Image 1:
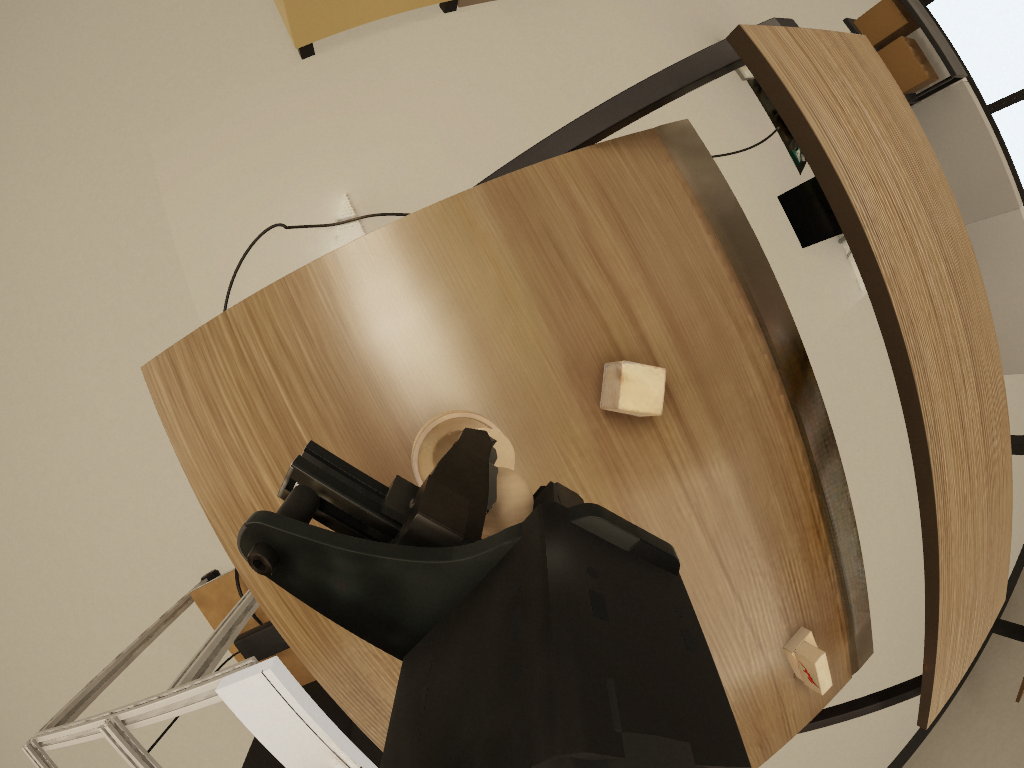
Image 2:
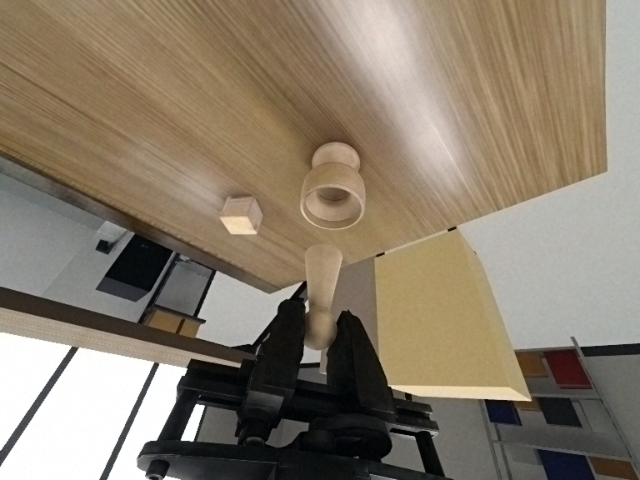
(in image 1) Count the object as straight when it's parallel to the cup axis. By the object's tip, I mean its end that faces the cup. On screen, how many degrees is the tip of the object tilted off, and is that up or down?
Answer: 7°, up

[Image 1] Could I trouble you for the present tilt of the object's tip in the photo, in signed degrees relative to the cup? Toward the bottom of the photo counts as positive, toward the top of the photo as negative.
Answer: -7°

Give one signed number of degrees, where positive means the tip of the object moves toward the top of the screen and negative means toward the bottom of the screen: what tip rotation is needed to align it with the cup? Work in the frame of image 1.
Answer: -7

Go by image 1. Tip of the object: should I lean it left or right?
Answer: Left.

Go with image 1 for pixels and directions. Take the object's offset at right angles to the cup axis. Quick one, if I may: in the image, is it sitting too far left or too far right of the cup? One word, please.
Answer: right

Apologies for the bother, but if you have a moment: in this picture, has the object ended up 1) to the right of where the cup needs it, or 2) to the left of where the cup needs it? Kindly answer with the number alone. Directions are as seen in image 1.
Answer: 1

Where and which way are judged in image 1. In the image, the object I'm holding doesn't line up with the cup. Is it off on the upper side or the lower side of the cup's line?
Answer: upper

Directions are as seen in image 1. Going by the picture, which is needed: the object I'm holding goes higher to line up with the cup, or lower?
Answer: lower

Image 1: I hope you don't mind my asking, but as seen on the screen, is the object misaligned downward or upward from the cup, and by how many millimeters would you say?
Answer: Upward, 6.1 mm
